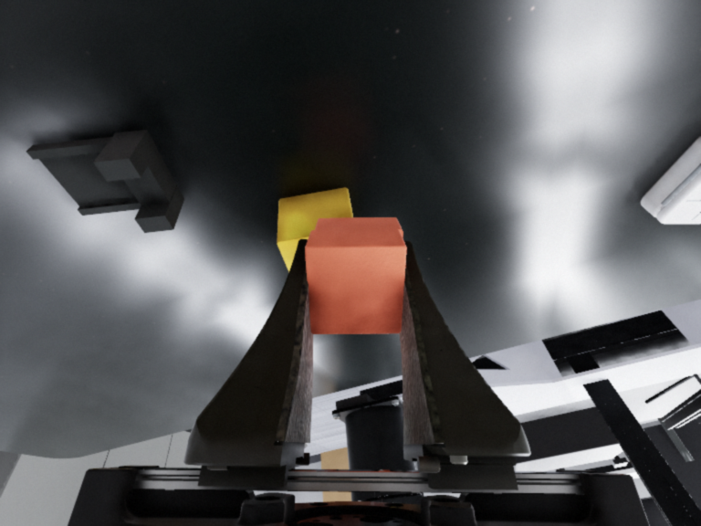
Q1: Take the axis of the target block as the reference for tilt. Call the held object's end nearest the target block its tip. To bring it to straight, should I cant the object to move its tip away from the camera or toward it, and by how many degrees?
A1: Tip toward the camera, 24.6°

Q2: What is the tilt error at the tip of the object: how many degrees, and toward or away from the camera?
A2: 24.6° away from the camera

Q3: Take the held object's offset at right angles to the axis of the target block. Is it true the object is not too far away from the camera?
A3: Yes

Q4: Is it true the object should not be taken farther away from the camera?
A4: No

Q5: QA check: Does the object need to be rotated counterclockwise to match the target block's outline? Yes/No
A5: Yes

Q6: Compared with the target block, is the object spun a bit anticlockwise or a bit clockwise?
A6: clockwise

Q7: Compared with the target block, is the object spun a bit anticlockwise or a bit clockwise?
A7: clockwise

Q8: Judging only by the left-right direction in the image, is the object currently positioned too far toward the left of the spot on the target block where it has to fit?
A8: No

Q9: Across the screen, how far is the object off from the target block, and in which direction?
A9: 15.9 mm to the right

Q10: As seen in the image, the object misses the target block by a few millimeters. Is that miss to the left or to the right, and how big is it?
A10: To the right, 15.9 mm

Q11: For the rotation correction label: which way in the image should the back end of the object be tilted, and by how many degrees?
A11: Right, 4.6°

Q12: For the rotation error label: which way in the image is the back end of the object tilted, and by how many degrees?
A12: Left, 4.6°
